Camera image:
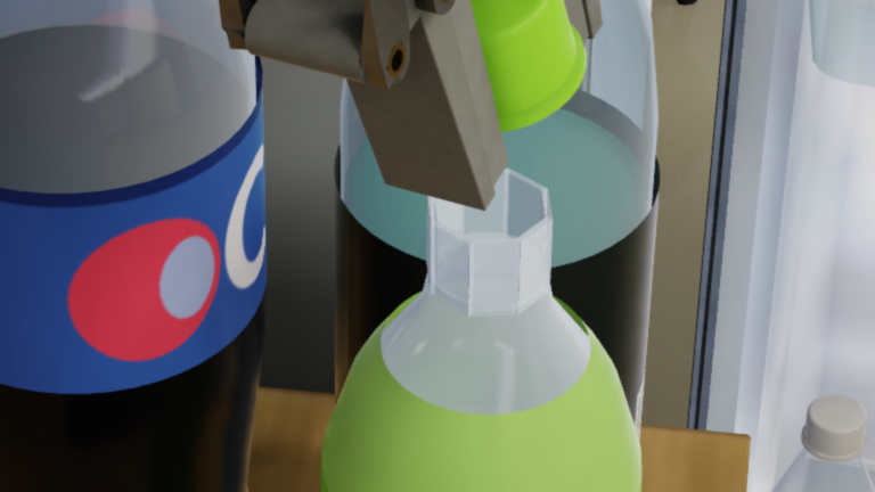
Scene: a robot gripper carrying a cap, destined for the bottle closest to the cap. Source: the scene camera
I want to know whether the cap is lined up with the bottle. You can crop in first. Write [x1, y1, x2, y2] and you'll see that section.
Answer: [220, 0, 700, 480]
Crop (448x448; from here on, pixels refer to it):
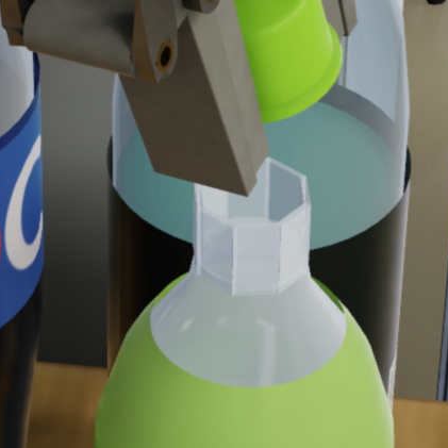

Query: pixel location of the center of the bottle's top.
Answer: (252, 191)

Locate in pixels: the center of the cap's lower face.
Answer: (266, 68)

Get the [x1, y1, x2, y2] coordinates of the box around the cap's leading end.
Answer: [190, 13, 342, 124]

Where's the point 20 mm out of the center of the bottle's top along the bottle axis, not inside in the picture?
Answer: (254, 119)

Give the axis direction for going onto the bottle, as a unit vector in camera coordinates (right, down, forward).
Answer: [-0.02, 0.78, 0.63]

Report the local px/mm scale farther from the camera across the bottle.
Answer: 2.8

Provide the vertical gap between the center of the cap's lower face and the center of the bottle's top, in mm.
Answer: 38.2 mm

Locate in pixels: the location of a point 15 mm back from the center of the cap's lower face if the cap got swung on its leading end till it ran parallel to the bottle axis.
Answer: (268, 9)

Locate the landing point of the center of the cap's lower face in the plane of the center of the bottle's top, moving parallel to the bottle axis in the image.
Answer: (260, 210)

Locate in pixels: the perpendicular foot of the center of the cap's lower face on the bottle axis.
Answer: (257, 50)

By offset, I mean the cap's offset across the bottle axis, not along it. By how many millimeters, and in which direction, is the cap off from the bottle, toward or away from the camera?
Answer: 6.4 mm toward the camera

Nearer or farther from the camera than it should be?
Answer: nearer

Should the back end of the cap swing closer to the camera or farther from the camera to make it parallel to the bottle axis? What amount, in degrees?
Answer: Farther, 9°

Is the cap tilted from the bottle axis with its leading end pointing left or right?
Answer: Right

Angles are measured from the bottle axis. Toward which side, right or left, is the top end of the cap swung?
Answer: left

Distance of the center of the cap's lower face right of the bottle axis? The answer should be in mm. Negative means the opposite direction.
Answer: +2.0

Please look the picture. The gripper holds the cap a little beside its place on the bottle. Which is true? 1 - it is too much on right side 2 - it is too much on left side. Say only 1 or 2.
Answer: 1
